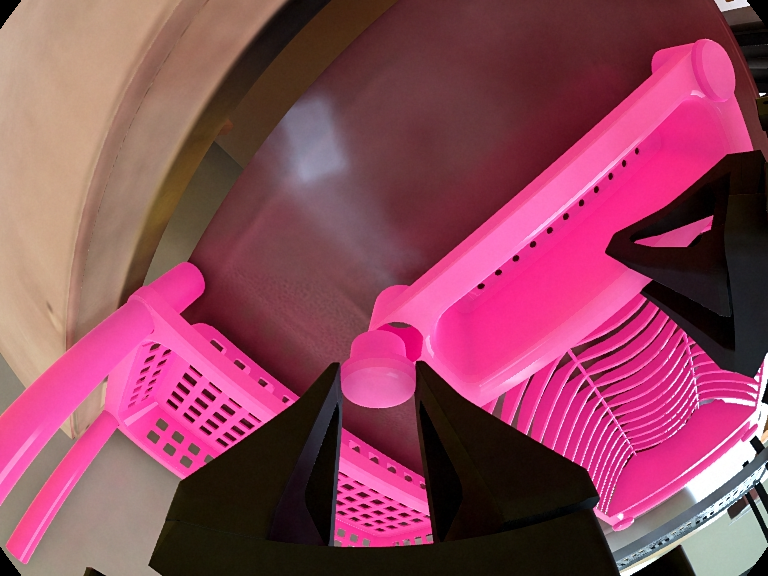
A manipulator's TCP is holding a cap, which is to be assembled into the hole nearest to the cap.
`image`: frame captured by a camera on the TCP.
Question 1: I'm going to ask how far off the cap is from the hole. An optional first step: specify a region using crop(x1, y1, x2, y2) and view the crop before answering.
crop(320, 270, 450, 400)
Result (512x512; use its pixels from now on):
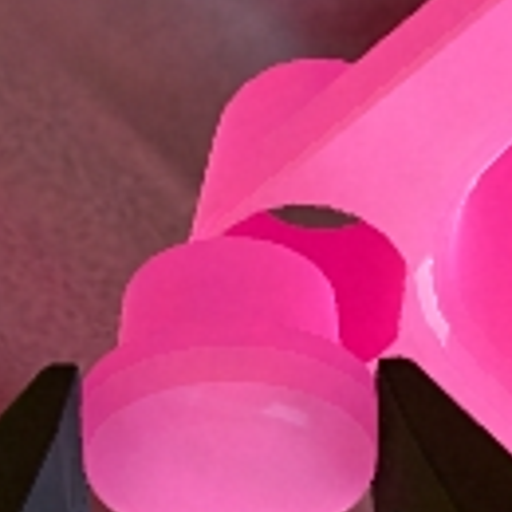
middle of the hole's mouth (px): x=306, y=294
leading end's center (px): x=229, y=311
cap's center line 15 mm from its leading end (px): x=229, y=427
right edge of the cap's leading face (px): x=334, y=315
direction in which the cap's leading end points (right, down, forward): [-0.02, -0.61, 0.79]
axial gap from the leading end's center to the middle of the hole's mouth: 9 mm
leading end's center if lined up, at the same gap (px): x=301, y=345
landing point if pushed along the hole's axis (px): x=238, y=261
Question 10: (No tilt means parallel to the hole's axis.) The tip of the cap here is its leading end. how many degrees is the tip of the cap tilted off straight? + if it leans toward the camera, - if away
+10.5°
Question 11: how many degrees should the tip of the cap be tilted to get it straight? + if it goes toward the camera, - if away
-10.5°
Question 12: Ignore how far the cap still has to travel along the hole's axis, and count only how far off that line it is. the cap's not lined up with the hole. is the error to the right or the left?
to the left
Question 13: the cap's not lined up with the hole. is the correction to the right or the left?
to the right
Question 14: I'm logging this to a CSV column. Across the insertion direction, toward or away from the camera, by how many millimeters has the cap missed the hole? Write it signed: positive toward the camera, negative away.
3
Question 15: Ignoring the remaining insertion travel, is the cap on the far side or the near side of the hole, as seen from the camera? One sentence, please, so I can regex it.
It is on the near side.
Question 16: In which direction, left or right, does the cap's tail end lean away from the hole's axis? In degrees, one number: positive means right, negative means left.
7.4
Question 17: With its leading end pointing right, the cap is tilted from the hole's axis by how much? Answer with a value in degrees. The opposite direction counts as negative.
-7.4
